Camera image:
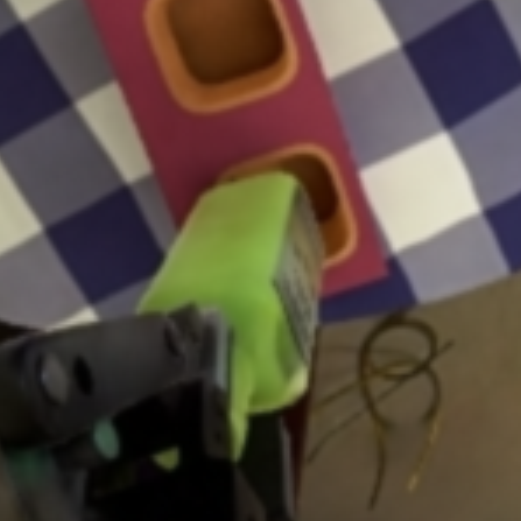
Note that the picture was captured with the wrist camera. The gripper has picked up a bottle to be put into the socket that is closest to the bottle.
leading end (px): [261, 230]
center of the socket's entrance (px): [286, 215]
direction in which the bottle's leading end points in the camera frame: [0.23, -0.37, 0.90]
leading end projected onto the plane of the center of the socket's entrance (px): [261, 219]

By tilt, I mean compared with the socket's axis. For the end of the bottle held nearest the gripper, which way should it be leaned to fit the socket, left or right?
right

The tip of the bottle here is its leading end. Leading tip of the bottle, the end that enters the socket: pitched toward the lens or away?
Toward the lens

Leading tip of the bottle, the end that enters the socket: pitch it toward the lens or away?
Away

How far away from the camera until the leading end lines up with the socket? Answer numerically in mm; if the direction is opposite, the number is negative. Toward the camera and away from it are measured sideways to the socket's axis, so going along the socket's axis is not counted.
-0.9
